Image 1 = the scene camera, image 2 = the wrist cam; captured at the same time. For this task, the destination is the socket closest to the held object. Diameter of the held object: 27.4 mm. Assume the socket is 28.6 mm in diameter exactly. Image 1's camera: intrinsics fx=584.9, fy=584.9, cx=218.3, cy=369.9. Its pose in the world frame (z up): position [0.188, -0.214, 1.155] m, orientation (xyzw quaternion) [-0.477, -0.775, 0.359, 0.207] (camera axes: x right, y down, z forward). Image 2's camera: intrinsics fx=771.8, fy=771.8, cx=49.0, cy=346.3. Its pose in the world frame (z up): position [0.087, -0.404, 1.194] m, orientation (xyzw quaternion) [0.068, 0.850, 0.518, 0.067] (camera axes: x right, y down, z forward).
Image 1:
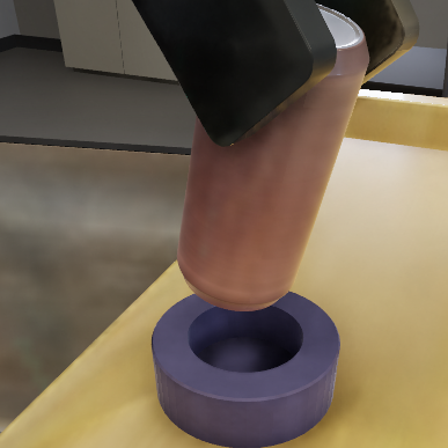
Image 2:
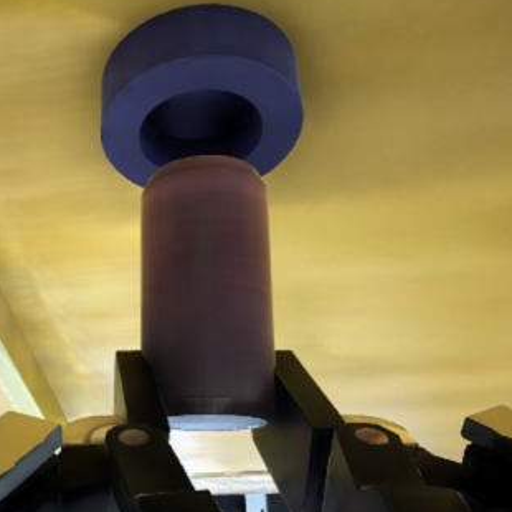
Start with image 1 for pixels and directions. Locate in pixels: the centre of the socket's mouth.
(245, 334)

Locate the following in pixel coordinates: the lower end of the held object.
(233, 276)

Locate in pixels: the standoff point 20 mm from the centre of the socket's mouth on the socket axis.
(245, 263)

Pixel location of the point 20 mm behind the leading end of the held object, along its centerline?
(251, 201)

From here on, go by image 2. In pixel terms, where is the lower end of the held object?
(202, 180)

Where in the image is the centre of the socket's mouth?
(199, 135)

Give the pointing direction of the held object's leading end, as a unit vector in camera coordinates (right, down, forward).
[0.03, -0.97, 0.24]

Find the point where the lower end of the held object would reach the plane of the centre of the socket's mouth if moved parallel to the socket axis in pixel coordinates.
(199, 126)

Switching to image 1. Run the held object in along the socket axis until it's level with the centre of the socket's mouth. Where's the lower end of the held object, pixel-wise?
(234, 331)

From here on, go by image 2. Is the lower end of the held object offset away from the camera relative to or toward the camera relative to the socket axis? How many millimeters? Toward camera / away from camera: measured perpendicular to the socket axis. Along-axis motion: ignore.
3 mm toward

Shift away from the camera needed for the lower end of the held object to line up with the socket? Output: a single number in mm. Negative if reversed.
3

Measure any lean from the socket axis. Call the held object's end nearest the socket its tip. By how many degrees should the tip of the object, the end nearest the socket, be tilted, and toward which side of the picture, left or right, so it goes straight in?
2° to the left

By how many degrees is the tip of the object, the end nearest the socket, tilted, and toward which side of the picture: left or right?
2° to the right

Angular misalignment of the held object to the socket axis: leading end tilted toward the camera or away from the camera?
toward

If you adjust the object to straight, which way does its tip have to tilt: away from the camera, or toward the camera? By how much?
Away from the camera, 13 degrees
